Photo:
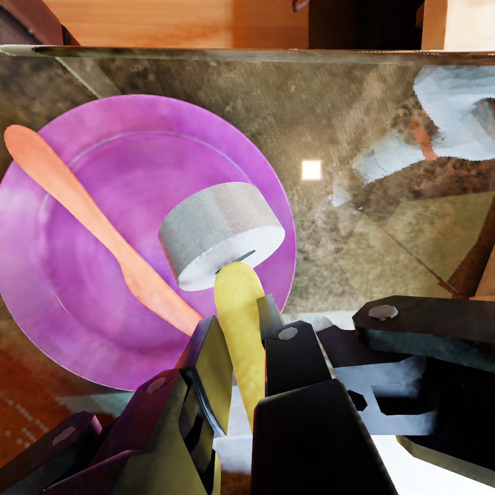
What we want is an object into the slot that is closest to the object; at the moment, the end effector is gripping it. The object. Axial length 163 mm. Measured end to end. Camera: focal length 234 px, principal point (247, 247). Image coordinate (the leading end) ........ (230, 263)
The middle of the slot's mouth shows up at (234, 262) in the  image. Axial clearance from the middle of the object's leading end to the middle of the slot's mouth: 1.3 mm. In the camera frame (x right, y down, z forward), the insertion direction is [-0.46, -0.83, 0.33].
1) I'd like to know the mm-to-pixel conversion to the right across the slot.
2.0
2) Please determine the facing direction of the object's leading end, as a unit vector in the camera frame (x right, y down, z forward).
[-0.29, -0.89, 0.36]
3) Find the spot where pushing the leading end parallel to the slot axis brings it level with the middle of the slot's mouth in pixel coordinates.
(228, 261)
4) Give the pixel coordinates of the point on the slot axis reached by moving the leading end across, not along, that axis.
(235, 264)
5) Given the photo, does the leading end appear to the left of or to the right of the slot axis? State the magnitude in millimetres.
Left, 2.2 mm
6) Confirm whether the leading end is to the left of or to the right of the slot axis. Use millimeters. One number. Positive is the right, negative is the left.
-2.2
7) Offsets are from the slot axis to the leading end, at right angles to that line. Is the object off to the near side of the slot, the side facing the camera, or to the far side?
near
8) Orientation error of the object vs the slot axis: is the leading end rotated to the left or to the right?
Right
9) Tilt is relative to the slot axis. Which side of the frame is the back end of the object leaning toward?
Left
